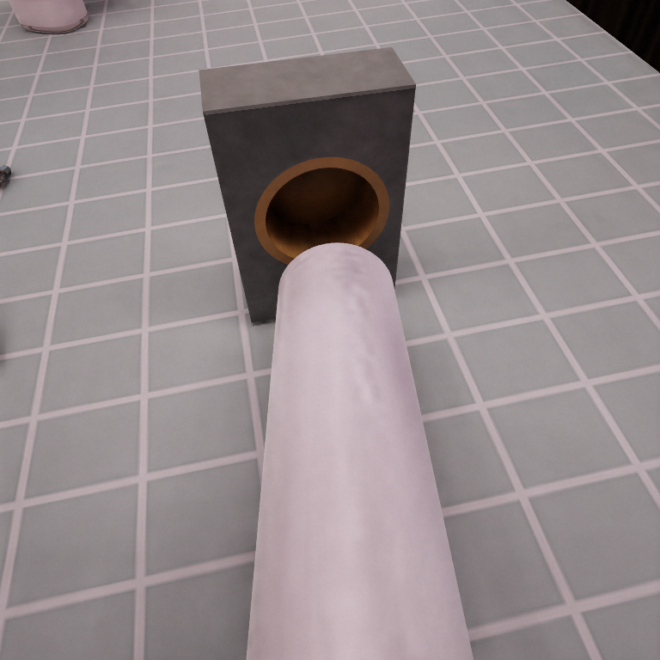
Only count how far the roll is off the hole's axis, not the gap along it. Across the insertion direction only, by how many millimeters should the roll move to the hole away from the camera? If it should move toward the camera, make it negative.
-17 mm
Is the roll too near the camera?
No
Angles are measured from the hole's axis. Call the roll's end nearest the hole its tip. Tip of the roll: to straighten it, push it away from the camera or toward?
Toward
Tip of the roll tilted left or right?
Right
